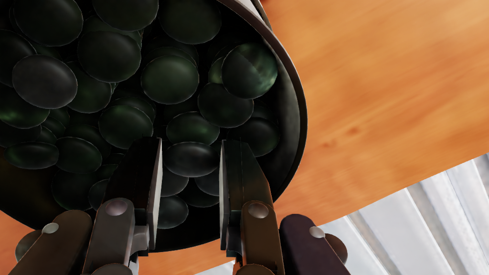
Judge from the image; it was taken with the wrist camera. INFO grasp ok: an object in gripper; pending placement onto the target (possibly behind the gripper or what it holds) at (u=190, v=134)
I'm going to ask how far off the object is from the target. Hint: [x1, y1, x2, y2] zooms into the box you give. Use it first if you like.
[140, 100, 250, 210]
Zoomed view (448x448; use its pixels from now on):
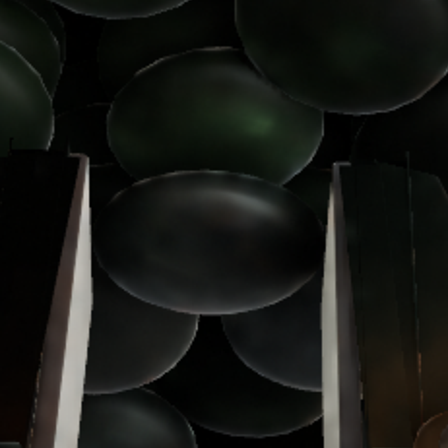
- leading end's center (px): [210, 225]
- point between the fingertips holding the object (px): [210, 204]
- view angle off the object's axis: 59°
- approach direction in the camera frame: [-0.06, -0.64, 0.76]
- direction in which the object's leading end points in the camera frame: [-0.02, -0.84, 0.54]
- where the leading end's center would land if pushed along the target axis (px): [212, 155]
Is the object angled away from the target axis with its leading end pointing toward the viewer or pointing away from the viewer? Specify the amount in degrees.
17° toward
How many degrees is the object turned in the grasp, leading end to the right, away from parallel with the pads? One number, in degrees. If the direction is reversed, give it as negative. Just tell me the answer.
0
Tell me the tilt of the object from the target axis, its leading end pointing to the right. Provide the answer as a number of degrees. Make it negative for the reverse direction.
+1
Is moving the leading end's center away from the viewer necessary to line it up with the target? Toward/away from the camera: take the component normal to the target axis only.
no
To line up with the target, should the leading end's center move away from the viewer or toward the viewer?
toward
